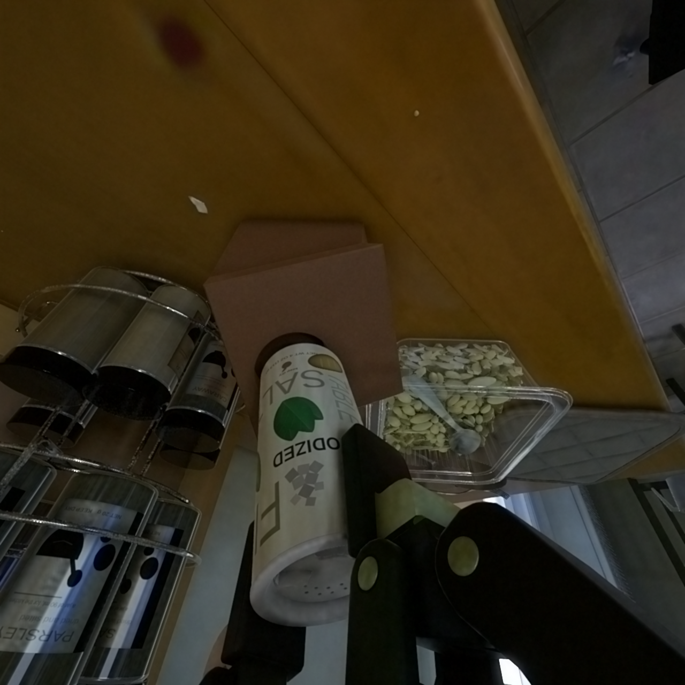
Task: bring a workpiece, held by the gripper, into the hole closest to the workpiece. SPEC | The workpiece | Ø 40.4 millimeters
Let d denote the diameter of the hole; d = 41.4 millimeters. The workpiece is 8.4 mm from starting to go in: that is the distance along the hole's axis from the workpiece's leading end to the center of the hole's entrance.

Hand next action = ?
Swing the workpiece's back end 9° right and 8° towards the camera, pivoting on its leading end. Shift the workpiece 2 mm left and 1 mm towards the camera. Then guide it straight in.
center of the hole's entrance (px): (295, 370)
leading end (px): (303, 377)
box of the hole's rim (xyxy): [254, 332, 334, 406]
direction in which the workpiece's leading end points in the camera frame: [-0.19, -0.47, 0.86]
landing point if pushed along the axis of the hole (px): (300, 370)
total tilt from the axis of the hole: 12°
